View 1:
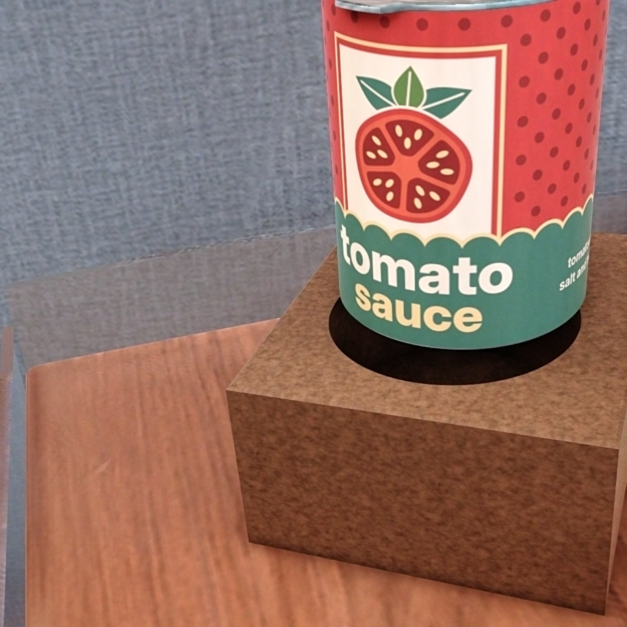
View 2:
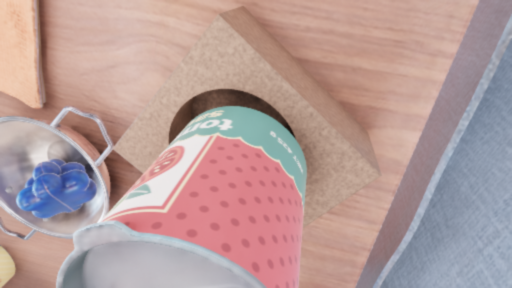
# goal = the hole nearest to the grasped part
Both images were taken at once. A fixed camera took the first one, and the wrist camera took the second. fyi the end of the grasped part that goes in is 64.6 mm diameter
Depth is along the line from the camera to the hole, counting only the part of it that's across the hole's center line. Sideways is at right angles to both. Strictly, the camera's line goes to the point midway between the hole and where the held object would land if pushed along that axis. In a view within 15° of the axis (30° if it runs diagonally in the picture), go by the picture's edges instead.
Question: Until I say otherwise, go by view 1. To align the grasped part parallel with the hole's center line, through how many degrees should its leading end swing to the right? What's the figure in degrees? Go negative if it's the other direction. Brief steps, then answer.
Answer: Leading end at (460, 286)
50 mm back along its center line: (461, 104)
If it were straight, that would be at (458, 104)
The difference has a component of 3.5 px to the right
At about 4.2 px/mm, that's 3.5 / 4.2 = 0.8 mm
Its back end leans asin(0.8 / 50) = 1° that way, so its leading end points to the left
So: 1

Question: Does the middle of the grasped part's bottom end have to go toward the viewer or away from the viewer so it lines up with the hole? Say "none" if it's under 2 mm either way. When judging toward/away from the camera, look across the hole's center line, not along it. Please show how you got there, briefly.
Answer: View 1: leading end at (460, 286), hole at (452, 314)
View 2: leading end at (239, 167), hole at (231, 153)
Let g be the gap along the axis, d the offset away from view 1's camera, and s the offset to the right in view 1
s ≈ 2.2 mm
In view 1 it looks 7.5 mm out along the axis: 0.86 g + 0.51 d = 7.5
In view 2 it looks 6.7 mm across the axis (right is positive): 1.0 d - 0.06 s = 6.7
Solving: g = 4.7 mm, d = 6.8 mm
So: Toward

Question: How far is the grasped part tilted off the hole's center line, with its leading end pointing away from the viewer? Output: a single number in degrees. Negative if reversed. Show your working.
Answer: If it were straight, the grasped part would be seen about 61° from end-on
It's seen about 61° from end-on
Its back end leans 61 - 61 = 0°
So: 0

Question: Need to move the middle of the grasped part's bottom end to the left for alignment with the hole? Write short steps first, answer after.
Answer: Leading end at (460, 286), hole at (452, 314)
Gap along the axis ≈ 4.6 mm
Pushed straight in, it lands at (460, 301)
Its miss has a component of 8.3 px to the right
Scale that way ≈ 3.81 px/mm
Offset = 8.3 / 3.81 = 2.2 mm
So: Yes
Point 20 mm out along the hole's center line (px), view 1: (451, 246)
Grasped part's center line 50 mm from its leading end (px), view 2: (207, 242)
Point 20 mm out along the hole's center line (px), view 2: (220, 174)
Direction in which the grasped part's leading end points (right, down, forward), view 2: [0.18, -0.46, 0.87]
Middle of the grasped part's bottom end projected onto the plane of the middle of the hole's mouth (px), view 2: (241, 163)
